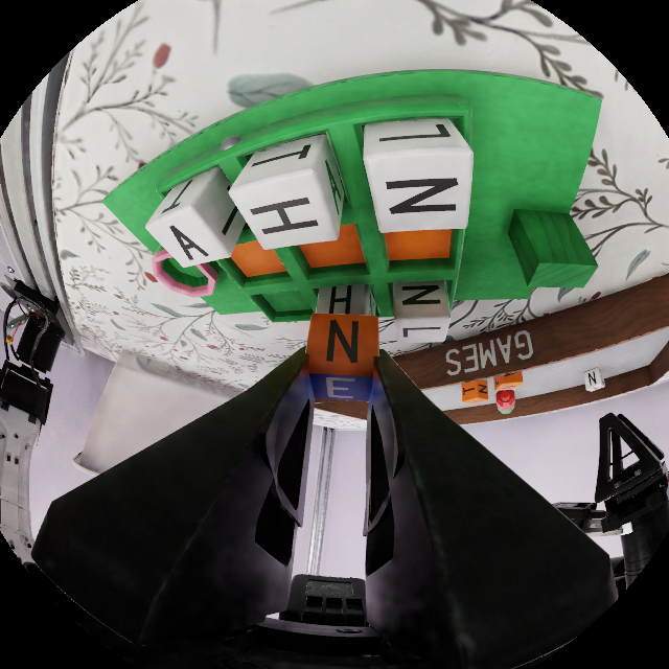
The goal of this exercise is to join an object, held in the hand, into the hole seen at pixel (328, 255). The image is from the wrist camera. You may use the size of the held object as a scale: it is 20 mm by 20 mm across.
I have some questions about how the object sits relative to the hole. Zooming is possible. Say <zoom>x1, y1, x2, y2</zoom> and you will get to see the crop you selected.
<zoom>230, 220, 480, 470</zoom>
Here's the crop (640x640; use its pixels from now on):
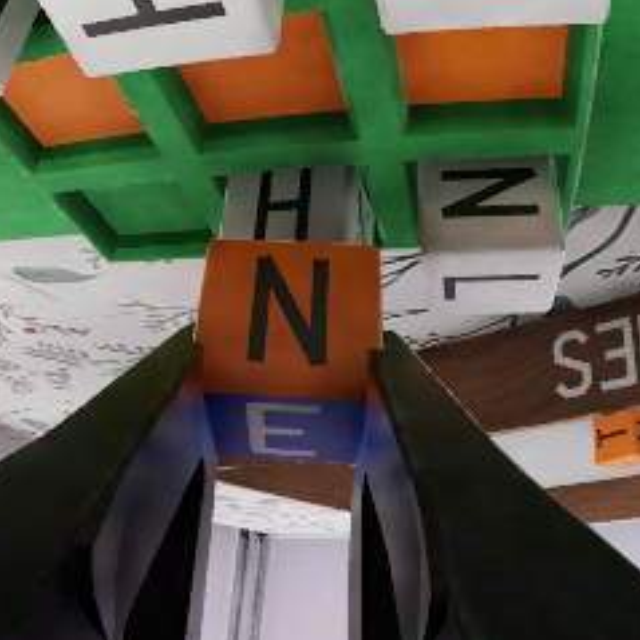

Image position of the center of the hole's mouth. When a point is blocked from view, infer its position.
[253, 91]

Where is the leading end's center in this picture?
[293, 286]

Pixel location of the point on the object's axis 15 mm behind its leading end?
[287, 392]

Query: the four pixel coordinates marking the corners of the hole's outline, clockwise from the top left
[134, 41], [324, 12], [358, 139], [199, 154]

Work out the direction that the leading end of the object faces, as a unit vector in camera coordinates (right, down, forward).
[0.07, -0.82, 0.57]

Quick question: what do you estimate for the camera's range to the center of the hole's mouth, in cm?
8.9 cm

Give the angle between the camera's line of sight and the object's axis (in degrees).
54

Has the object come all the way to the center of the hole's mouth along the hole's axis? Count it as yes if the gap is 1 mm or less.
no

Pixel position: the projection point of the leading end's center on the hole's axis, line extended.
[232, 233]

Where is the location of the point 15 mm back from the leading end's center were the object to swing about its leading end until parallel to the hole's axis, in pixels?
[283, 399]

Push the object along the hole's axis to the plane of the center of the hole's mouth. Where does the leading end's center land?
[305, 152]

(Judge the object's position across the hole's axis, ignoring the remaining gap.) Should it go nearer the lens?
Yes

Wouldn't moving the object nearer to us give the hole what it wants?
Yes

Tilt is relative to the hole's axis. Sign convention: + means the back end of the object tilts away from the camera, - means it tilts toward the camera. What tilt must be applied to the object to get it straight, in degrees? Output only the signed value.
+9

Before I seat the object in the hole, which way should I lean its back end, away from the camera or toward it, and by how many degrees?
Away from the camera, by 9 degrees.

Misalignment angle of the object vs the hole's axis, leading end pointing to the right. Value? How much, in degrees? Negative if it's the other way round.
-1

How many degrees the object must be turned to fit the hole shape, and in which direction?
13° counterclockwise

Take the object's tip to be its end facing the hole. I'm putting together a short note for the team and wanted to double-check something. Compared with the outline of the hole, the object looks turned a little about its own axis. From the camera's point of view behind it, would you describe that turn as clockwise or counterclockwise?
Clockwise

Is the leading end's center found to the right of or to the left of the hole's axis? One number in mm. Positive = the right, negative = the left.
8.0

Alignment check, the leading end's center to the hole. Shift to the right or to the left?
left

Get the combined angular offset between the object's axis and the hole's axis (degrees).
9
